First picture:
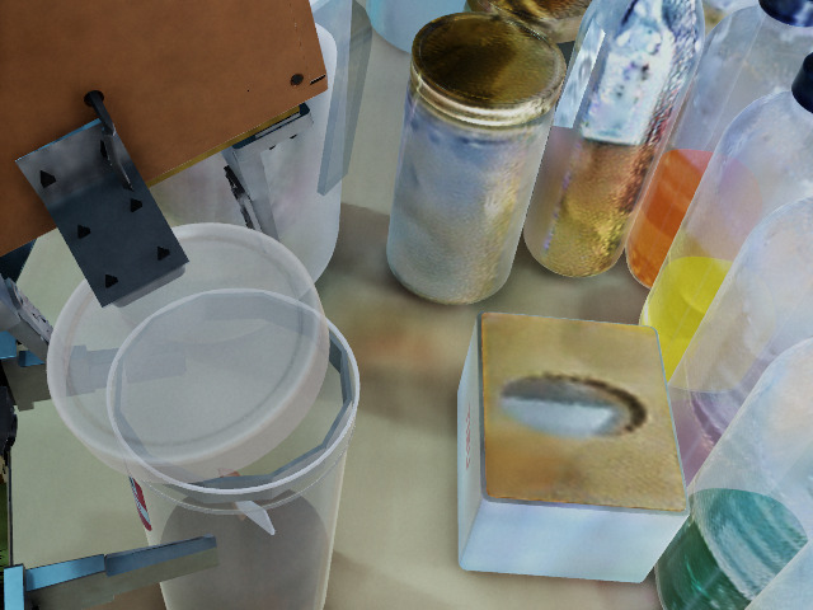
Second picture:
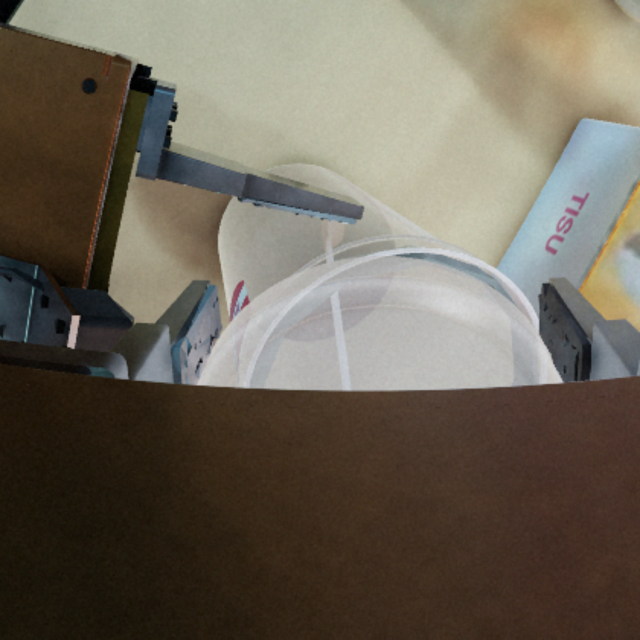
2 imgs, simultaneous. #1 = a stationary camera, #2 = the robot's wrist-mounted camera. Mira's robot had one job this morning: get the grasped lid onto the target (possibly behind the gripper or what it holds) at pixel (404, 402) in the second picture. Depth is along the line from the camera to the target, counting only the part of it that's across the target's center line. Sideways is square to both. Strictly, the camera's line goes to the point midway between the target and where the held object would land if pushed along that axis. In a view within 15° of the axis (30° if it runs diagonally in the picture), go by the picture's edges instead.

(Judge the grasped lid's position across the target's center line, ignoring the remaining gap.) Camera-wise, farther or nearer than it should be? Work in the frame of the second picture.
Nearer
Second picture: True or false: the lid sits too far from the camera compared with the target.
False
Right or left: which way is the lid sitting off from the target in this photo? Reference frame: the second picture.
left
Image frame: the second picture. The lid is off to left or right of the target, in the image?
Left
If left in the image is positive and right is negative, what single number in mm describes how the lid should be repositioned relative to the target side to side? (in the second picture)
-9.6 mm
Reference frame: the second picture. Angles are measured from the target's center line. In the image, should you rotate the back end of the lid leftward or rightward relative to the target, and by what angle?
Rightward, 13°
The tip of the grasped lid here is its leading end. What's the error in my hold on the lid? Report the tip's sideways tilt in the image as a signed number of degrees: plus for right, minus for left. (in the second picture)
13°
